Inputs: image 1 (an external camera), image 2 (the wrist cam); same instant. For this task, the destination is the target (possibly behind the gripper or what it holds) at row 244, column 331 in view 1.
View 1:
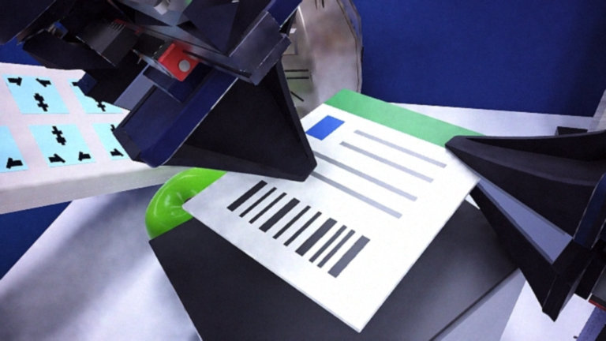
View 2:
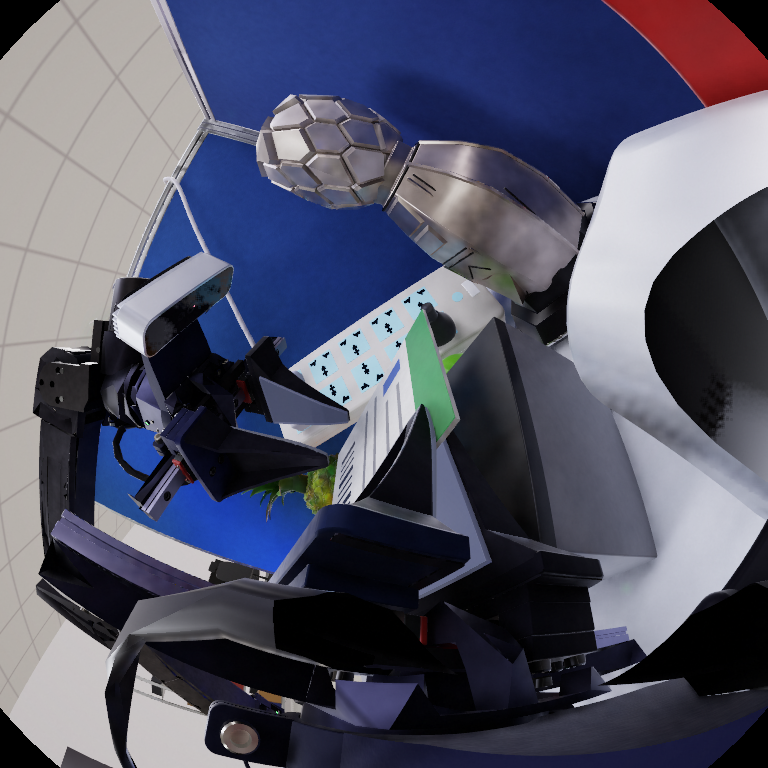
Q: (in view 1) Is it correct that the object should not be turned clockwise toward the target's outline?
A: No

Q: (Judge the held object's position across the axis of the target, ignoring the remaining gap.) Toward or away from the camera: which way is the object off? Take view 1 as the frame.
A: Away from the camera

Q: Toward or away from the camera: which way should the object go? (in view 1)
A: Toward the camera

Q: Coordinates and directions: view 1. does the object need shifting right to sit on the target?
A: no

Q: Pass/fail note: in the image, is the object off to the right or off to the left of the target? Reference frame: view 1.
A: Off to the right
